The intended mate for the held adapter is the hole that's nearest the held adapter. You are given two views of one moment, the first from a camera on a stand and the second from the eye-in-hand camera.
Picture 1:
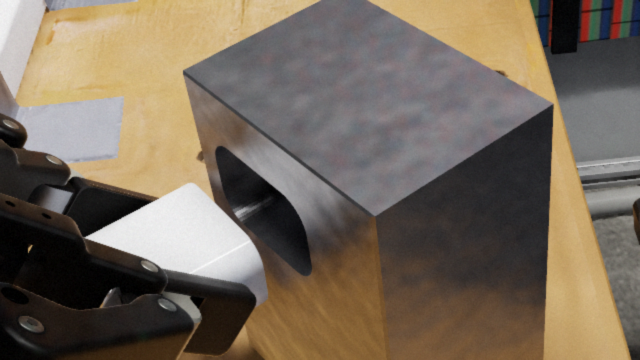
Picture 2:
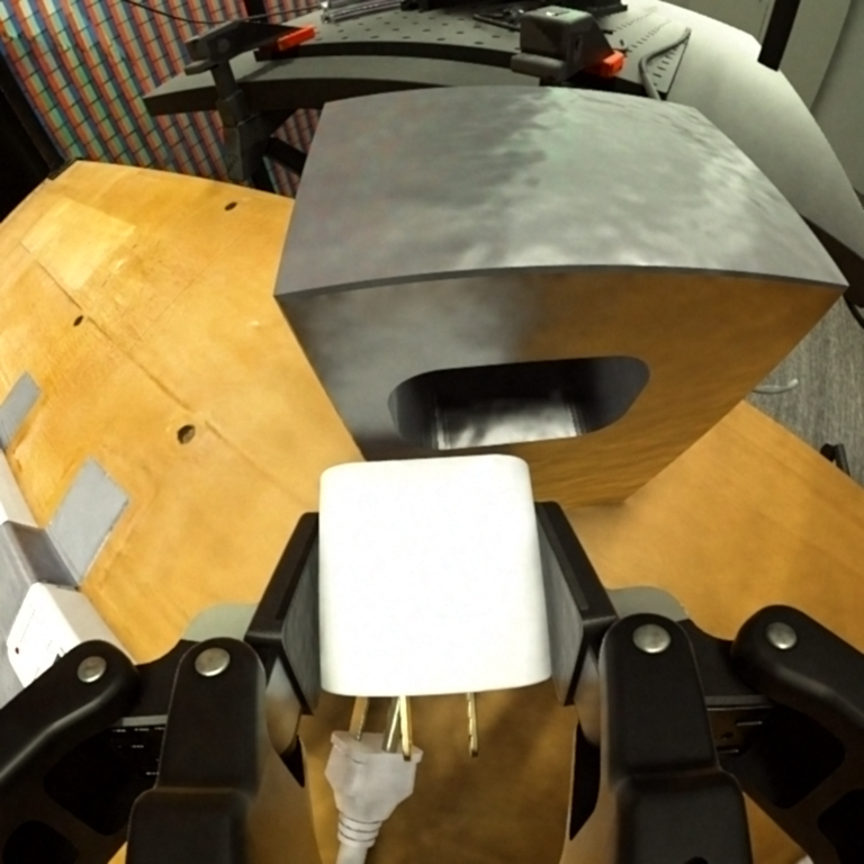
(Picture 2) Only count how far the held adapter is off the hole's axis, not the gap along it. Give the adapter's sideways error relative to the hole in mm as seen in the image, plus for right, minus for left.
-20 mm
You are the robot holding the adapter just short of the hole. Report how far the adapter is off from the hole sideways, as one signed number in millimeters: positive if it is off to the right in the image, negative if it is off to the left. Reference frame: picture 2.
-20 mm
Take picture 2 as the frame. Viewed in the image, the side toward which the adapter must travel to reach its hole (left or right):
Right
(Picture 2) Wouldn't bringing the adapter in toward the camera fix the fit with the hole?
Yes
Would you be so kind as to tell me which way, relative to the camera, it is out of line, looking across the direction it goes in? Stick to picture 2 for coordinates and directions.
Away from the camera
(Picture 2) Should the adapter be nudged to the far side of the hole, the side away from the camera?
No
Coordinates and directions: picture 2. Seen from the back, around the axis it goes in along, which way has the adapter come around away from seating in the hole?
Clockwise
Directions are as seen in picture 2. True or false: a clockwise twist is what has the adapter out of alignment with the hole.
True
